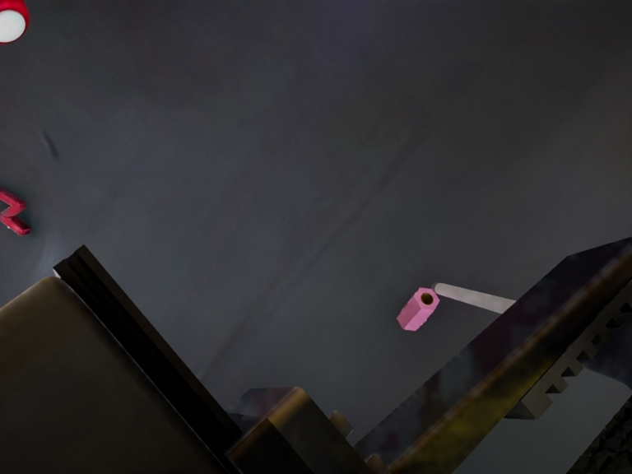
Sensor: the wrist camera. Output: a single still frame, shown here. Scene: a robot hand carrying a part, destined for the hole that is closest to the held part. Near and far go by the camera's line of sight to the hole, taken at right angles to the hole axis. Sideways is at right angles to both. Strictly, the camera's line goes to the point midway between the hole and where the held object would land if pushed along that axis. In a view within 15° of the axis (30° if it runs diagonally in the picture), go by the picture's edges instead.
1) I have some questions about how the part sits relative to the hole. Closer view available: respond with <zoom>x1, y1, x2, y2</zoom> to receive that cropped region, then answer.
<zoom>380, 210, 490, 320</zoom>
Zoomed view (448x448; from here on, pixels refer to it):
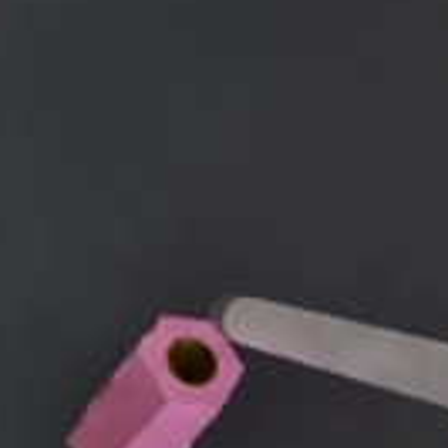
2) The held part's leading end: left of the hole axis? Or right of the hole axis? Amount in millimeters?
1 mm left
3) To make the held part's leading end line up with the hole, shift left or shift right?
right
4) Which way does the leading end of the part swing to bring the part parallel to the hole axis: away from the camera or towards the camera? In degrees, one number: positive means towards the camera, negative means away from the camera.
28
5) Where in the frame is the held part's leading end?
(216, 312)
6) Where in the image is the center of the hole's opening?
(192, 361)
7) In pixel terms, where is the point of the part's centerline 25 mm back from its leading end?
(275, 328)
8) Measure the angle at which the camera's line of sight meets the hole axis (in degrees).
33
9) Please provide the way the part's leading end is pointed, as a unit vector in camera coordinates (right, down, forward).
[-0.06, 0.01, 1.00]
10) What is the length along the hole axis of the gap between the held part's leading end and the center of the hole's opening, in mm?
12
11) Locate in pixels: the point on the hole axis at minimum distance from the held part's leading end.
(232, 315)
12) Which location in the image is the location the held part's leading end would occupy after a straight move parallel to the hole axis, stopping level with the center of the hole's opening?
(176, 358)
